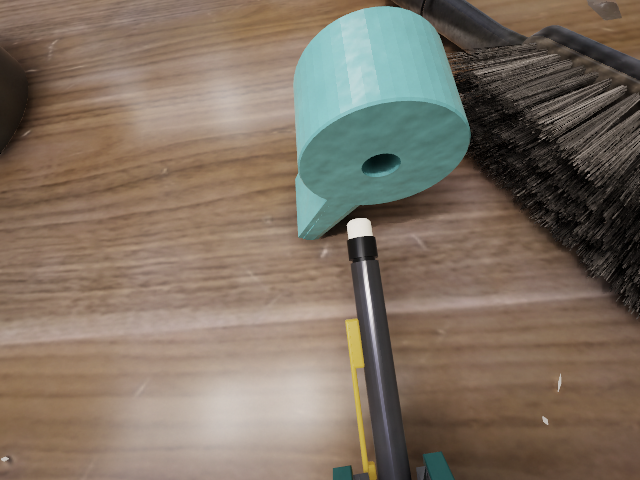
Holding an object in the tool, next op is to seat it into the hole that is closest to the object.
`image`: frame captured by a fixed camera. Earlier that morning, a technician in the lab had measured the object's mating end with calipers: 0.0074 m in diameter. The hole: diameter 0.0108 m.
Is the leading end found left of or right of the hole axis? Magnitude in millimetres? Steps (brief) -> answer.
Leading end at (358, 220), hole at (380, 165)
Gap along the axis ≈ 15.8 mm
Pushed straight in, it lands at (351, 169)
Its miss has a component of 29.8 px left
Scale that way ≈ 3.67 px/mm
Offset = 29.8 / 3.67 = 8.1 mm
Answer: Left, 8.1 mm
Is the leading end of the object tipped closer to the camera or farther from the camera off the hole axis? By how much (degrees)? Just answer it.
Closer, 9°
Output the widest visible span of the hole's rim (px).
40 px
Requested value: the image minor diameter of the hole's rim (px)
22 px
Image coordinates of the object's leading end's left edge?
(346, 222)
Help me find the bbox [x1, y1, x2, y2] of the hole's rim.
[361, 153, 400, 176]
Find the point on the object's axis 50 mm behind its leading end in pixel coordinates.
(388, 434)
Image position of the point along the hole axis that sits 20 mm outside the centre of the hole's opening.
(392, 232)
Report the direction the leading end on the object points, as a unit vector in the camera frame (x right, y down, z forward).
[-0.11, -0.97, 0.21]
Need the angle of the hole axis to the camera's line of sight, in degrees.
56°
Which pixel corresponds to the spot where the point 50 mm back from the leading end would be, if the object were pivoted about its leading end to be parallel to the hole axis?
(388, 448)
